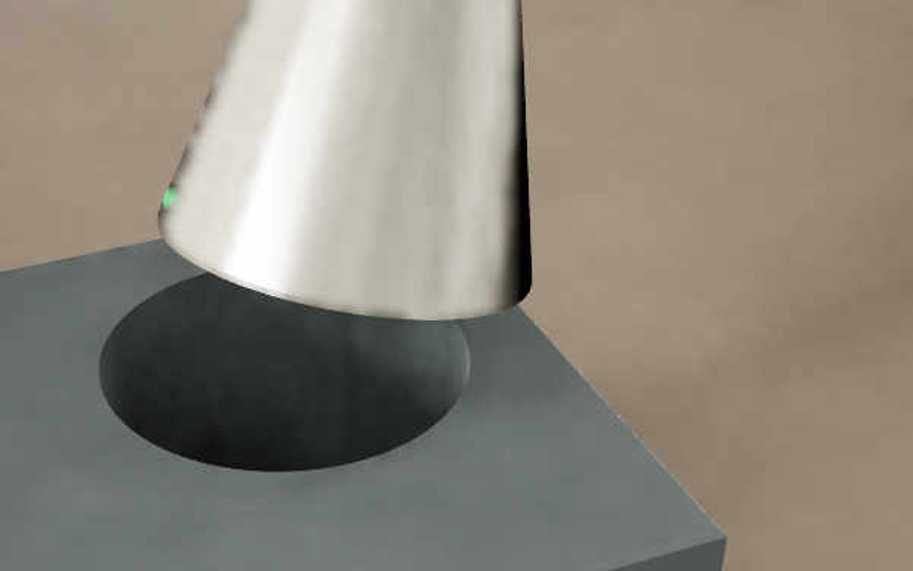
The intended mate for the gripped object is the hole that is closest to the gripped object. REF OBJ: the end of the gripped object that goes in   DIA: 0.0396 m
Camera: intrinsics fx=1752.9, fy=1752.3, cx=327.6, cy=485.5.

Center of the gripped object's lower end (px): (344, 251)
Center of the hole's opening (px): (284, 357)
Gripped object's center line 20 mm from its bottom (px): (379, 61)
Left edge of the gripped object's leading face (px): (156, 220)
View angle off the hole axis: 56°
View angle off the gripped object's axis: 73°
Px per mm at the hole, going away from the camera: 5.1
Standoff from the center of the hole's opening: 15.8 mm
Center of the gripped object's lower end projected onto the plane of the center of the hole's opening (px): (345, 374)
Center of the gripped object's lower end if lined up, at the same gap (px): (280, 235)
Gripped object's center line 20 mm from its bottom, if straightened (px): (343, 73)
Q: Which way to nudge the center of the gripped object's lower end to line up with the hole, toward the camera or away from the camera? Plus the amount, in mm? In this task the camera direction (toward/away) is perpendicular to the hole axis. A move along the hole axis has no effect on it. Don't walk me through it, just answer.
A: Away, 3.5 mm
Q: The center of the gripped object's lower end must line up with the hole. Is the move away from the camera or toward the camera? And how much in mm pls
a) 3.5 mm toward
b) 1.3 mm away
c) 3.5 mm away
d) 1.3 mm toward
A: c
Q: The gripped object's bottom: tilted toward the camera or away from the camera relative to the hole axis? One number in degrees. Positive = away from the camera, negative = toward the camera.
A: -13
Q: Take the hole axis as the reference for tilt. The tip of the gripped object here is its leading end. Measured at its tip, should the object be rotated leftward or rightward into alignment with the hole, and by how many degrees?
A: Rightward, 11°
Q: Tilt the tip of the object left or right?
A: Right
